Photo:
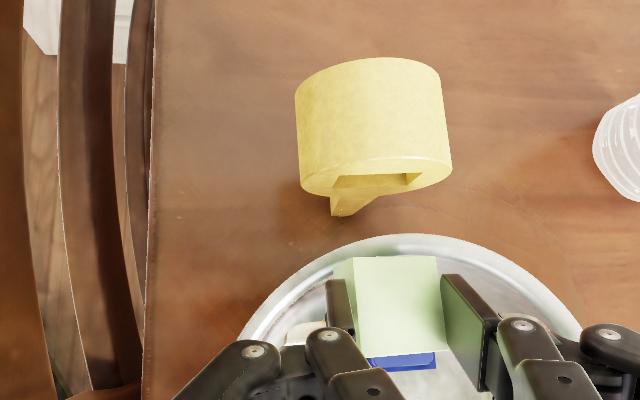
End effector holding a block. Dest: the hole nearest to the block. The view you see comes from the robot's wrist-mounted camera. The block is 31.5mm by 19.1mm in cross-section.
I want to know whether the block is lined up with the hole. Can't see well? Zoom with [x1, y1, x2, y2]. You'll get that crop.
[190, 110, 470, 390]
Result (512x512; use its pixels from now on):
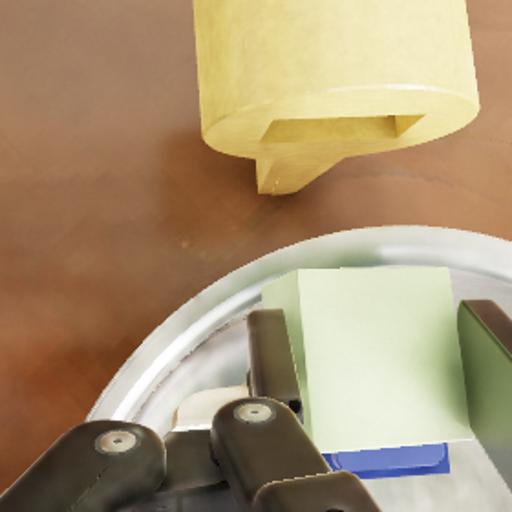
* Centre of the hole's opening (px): (339, 129)
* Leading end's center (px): (352, 276)
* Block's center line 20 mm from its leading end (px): (364, 382)
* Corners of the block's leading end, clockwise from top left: (260, 286), (296, 268), (449, 266), (400, 283)
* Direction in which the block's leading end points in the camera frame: [-0.07, -0.96, 0.29]
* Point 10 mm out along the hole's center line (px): (343, 174)
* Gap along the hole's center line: 32.8 mm
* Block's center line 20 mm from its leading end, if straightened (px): (363, 382)
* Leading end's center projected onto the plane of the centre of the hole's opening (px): (336, 114)
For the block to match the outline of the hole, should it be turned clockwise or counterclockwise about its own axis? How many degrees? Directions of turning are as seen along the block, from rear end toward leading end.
11.2° counterclockwise
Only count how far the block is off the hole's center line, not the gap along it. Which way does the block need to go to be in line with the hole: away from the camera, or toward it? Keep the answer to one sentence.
It needs to go away from the camera.
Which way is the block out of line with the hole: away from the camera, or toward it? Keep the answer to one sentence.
It is out of line toward the camera.
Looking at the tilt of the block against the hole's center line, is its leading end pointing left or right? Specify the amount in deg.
0.5° left
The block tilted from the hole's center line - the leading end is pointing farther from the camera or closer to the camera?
Farther
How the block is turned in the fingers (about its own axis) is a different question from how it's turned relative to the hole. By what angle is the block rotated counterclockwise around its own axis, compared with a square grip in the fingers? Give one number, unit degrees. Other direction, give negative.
-16.4
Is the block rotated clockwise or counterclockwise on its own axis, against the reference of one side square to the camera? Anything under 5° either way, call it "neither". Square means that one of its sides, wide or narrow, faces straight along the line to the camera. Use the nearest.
Clockwise
